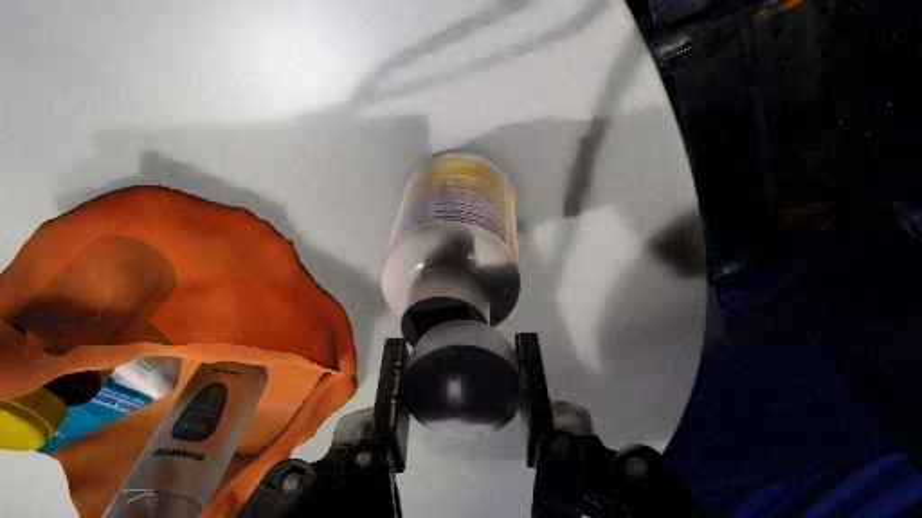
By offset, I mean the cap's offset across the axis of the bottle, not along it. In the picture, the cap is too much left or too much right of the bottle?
Too much right

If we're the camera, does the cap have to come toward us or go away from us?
toward us

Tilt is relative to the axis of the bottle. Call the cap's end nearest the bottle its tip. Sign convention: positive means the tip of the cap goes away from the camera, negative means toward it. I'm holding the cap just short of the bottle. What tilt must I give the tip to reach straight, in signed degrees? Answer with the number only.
-11

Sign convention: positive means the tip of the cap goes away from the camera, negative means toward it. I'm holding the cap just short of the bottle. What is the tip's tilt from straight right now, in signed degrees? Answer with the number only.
11

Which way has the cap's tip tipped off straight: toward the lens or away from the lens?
Away from the lens, by 11°.
